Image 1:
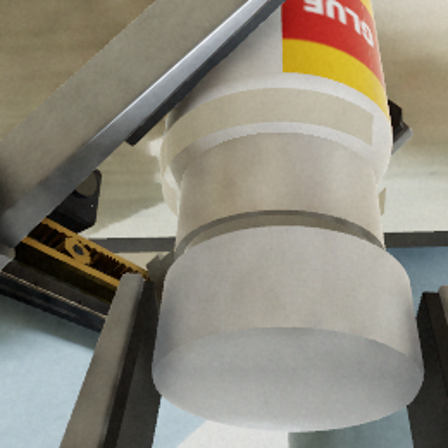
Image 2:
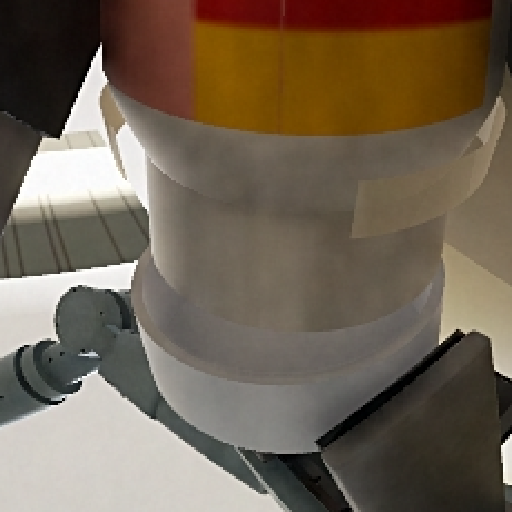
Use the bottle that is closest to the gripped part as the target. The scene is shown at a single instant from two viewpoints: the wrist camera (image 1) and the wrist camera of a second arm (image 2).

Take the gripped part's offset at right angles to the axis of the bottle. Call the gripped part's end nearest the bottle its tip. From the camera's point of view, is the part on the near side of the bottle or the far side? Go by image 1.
The far side.
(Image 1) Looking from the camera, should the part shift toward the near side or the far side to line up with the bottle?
Near side
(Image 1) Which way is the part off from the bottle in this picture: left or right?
right
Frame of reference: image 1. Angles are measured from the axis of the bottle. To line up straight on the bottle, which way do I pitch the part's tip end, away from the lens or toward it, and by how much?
Toward the lens, 6°
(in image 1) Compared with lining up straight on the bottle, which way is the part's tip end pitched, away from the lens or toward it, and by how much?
Away from the lens, 6°
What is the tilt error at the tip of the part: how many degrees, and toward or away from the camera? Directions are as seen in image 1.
6° away from the camera
